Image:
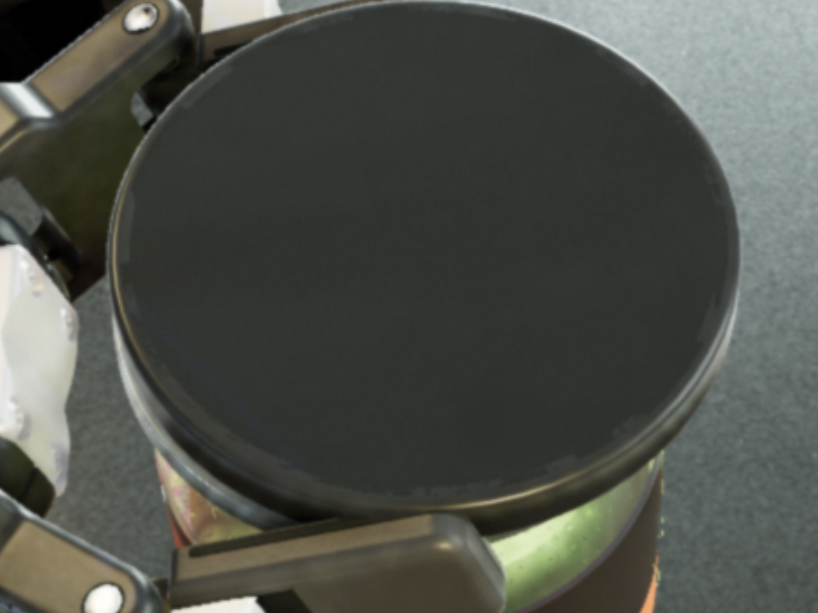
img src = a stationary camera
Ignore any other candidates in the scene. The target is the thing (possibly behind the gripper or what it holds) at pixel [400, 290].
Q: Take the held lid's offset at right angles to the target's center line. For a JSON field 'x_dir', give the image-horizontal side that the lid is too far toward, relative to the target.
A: right
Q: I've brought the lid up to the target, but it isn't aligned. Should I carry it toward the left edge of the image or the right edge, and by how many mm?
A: The left edge, 3 mm
